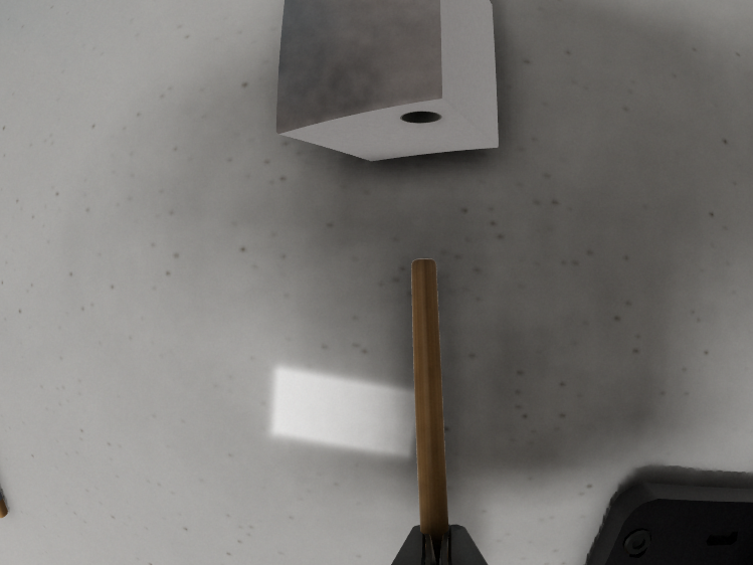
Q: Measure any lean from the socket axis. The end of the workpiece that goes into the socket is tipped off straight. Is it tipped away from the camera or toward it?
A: toward

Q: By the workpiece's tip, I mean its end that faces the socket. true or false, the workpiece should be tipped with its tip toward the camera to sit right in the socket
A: false

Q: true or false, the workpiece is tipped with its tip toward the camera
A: true

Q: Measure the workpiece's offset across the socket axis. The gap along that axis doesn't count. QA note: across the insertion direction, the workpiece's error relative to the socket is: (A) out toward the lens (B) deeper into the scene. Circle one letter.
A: A
